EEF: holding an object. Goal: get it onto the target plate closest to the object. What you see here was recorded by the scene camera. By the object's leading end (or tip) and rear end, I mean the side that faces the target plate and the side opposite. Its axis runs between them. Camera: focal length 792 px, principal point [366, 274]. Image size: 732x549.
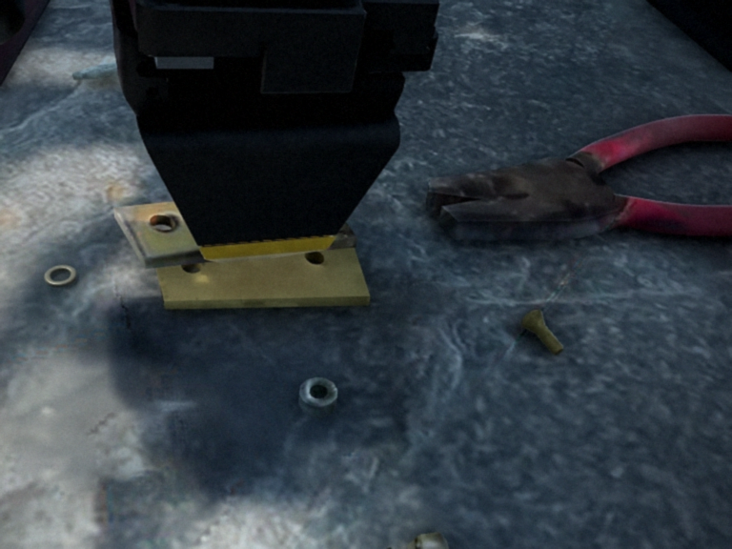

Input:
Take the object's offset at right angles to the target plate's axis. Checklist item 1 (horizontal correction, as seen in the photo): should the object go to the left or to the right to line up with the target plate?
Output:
Right
